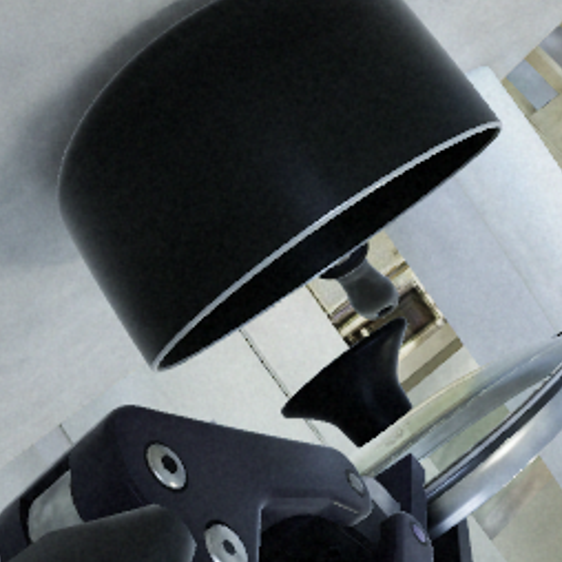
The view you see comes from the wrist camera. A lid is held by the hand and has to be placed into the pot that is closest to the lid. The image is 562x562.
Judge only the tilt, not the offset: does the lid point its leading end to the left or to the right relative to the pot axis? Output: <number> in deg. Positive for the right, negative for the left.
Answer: -1

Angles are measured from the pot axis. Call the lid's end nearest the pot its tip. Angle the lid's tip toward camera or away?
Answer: toward

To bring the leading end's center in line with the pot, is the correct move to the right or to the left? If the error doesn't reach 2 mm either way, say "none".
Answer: right

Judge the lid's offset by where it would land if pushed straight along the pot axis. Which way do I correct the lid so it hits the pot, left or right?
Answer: right

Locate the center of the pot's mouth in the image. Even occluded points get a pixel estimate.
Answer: (330, 251)

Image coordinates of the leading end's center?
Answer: (334, 360)

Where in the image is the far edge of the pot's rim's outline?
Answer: (331, 266)

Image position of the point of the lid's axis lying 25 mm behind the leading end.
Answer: (373, 411)

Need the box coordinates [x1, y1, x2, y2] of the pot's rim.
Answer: [158, 127, 498, 370]

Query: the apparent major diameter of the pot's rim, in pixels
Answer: 418

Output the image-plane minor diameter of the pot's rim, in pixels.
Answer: 39

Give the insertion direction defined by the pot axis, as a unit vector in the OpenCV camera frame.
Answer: [-0.58, -0.82, -0.06]

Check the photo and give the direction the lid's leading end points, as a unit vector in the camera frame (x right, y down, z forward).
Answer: [-0.60, -0.79, 0.12]

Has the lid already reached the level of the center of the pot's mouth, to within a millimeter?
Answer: no

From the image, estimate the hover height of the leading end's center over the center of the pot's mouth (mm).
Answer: 35.5

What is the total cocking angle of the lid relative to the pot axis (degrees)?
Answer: 10
